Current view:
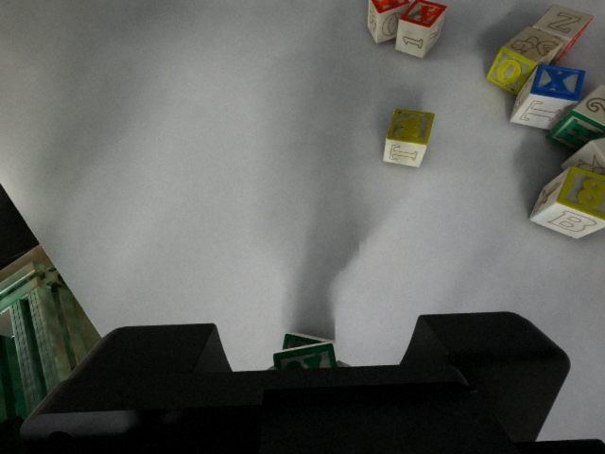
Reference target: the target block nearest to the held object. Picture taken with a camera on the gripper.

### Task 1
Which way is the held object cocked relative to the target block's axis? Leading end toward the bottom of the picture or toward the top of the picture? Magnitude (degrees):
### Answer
Down, 1°
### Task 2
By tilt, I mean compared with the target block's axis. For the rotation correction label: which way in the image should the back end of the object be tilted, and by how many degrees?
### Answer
Left, 11°
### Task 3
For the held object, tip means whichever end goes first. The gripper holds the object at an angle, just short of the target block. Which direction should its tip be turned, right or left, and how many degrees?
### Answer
Right, 11 degrees
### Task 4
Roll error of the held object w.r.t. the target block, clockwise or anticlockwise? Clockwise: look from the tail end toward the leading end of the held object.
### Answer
Anticlockwise
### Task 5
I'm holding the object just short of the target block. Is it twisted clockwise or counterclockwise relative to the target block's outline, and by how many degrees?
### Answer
Counterclockwise, 20 degrees.
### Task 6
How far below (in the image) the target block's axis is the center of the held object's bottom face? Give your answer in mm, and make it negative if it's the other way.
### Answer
4.5
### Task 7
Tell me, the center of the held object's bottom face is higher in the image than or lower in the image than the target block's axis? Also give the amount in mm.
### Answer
Lower, 4.5 mm
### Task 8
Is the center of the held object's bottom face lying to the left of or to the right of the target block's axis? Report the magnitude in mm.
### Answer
Right, 3.0 mm
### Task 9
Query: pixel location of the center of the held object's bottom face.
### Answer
[306, 374]
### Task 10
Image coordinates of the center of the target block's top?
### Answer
[303, 364]
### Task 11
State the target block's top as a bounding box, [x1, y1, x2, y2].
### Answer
[274, 332, 332, 399]
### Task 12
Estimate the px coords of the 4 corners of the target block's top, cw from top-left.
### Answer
[284, 332], [332, 343], [324, 399], [274, 385]
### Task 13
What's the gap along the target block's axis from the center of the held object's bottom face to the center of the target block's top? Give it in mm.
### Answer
Hard to tell from nearly end-on: probably 0 to 19 mm. A side view would settle it.
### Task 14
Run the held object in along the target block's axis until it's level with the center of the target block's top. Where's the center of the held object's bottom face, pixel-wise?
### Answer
[308, 372]
